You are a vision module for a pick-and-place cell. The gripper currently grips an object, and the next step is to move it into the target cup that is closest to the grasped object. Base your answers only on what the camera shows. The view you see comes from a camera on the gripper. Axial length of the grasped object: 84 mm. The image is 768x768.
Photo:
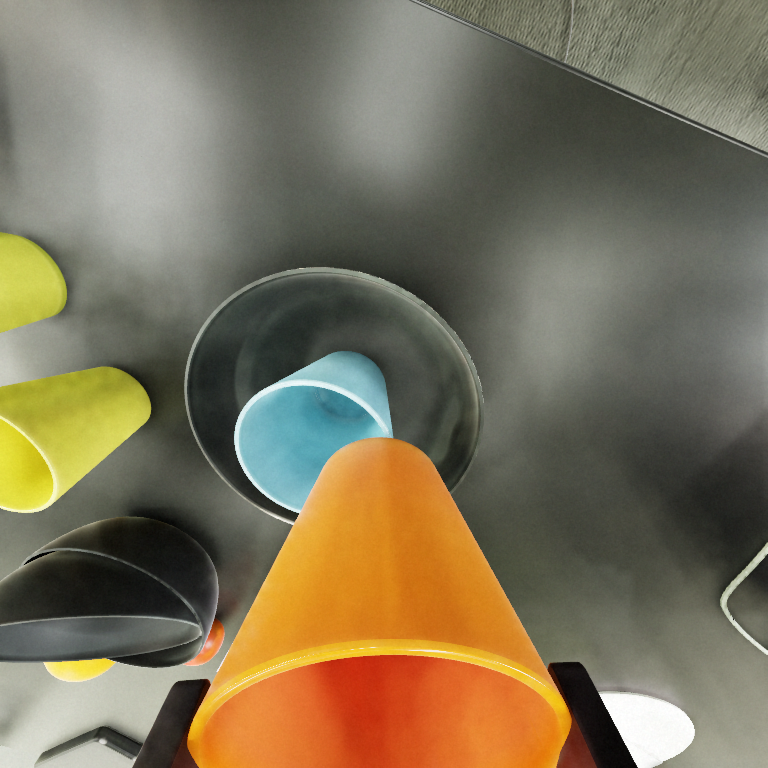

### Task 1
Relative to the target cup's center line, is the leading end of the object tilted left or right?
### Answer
Left
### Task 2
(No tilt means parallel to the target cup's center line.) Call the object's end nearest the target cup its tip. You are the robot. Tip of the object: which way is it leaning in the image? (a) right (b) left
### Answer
b
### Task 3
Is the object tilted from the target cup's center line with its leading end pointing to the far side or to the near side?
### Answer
Far side
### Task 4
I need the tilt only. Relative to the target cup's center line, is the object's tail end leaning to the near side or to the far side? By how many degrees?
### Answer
Near side, 3 degrees
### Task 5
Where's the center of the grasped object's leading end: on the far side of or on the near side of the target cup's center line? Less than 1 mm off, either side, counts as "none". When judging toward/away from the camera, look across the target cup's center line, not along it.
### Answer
none
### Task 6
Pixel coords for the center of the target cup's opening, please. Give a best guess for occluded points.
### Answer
(313, 456)
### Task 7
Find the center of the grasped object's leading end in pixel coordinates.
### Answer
(379, 486)
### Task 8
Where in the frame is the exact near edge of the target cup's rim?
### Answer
(330, 389)
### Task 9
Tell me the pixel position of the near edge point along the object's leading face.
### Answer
(397, 436)
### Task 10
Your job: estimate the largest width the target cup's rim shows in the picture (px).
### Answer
156 px
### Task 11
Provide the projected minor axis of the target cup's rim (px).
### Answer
123 px
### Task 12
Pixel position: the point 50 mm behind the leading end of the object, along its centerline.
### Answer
(380, 596)
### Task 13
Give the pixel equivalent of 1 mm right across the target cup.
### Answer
2.1
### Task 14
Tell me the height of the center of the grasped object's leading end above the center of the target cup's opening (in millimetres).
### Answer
6 mm
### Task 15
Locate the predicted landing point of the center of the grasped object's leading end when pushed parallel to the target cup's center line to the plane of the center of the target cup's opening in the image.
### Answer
(380, 477)
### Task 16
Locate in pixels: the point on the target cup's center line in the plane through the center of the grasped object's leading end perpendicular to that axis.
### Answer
(309, 464)
